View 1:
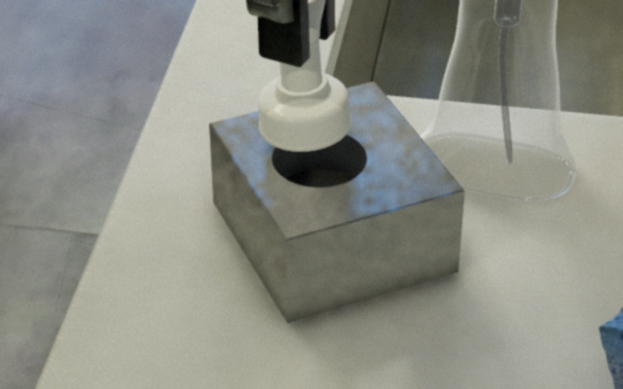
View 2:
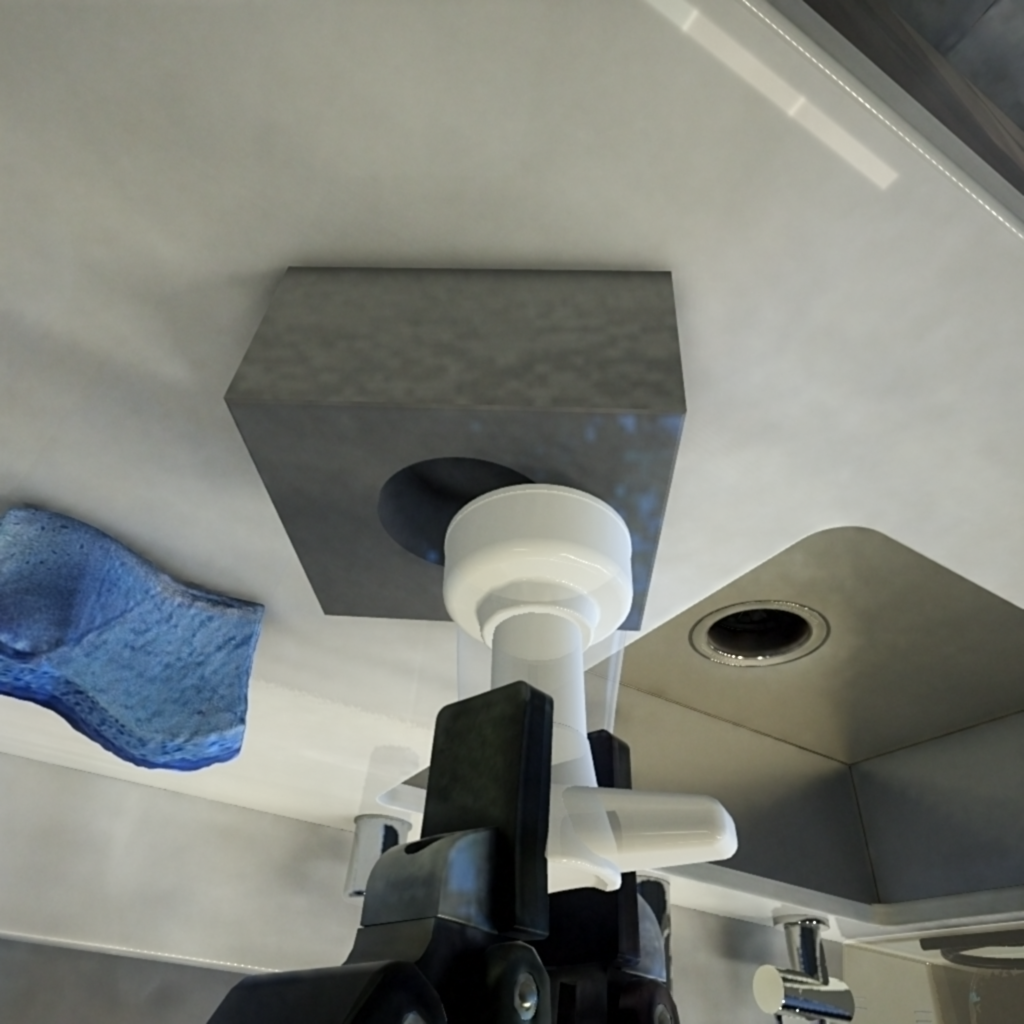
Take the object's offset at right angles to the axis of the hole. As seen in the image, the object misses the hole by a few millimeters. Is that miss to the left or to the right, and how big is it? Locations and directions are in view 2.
To the right, 16.8 mm
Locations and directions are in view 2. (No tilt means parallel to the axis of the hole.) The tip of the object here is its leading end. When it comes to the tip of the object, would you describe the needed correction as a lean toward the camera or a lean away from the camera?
Toward
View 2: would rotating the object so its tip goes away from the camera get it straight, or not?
no
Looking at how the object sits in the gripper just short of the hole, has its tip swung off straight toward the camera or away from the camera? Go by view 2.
Its tip has swung 3° away from the camera.
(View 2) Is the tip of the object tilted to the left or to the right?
The tip is tilted to the left.
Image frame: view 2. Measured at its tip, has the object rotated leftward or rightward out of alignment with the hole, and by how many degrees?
Leftward, 2°
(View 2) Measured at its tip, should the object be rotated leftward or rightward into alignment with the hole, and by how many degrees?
Rightward, 2°
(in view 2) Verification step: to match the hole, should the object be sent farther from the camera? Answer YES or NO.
YES
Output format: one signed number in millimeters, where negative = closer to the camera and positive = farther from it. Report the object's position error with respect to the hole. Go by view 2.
-1.4
